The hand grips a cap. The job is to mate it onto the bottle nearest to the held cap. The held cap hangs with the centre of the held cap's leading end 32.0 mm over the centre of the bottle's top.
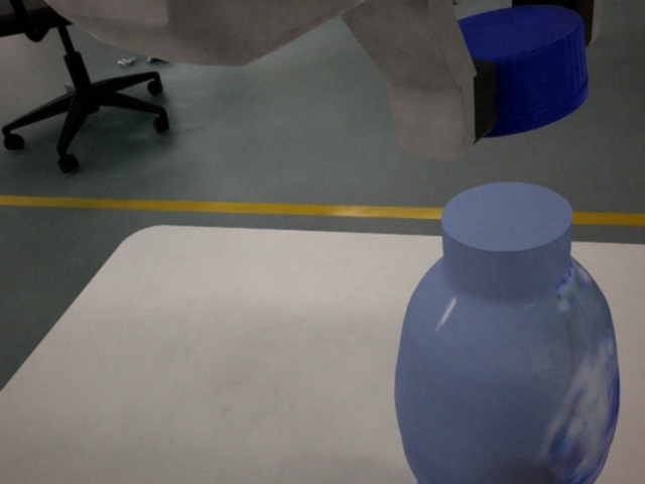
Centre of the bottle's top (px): [505, 213]
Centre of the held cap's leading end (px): [503, 101]
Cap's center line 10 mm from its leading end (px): [498, 63]
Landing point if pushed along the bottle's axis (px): [503, 207]
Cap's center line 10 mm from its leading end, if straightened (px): [503, 64]
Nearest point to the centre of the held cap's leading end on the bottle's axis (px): [505, 107]

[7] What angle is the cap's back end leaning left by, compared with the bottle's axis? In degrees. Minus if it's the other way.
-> 7

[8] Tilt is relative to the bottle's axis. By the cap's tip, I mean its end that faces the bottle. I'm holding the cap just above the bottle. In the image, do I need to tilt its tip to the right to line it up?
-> No

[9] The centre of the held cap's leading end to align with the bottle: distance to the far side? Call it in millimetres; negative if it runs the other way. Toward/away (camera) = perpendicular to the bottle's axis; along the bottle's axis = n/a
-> -2.9

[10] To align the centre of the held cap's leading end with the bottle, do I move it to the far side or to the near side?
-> Near side

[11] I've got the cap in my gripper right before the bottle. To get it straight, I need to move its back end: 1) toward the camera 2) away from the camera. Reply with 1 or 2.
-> 1
